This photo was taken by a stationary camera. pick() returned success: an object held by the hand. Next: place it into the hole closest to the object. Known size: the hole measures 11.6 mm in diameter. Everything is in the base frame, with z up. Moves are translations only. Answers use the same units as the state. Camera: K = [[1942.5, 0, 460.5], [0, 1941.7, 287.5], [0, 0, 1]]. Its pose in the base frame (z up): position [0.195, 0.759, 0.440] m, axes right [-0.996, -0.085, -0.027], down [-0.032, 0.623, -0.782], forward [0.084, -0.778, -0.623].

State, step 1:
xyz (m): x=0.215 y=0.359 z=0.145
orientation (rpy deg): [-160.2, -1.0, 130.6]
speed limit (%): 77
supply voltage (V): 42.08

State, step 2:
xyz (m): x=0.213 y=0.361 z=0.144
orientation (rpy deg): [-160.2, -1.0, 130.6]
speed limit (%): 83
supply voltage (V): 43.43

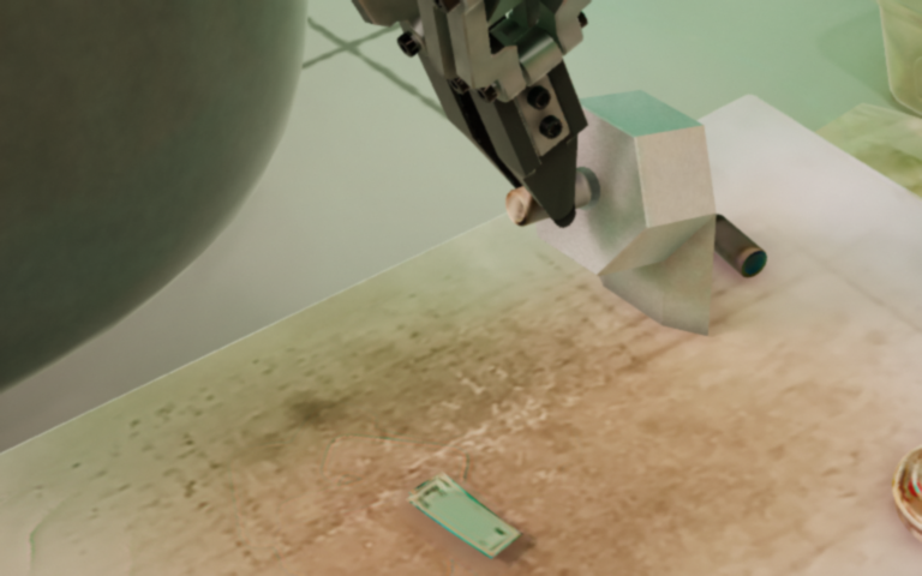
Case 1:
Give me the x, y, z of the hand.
x=0.213 y=0.361 z=0.144
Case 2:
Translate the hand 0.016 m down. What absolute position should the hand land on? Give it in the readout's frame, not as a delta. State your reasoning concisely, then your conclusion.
Now at x=0.213 y=0.361 z=0.144
Move by x=0.000 y=0.000 z=-0.016
x: 0.213 + 0.000 = 0.213
y: 0.361 + 0.000 = 0.361
z: 0.144 - 0.016 = 0.128
=> x=0.213 y=0.361 z=0.128
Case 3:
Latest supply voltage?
43.43 V
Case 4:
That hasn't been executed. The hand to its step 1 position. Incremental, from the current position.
x=0.002 y=-0.002 z=0.001
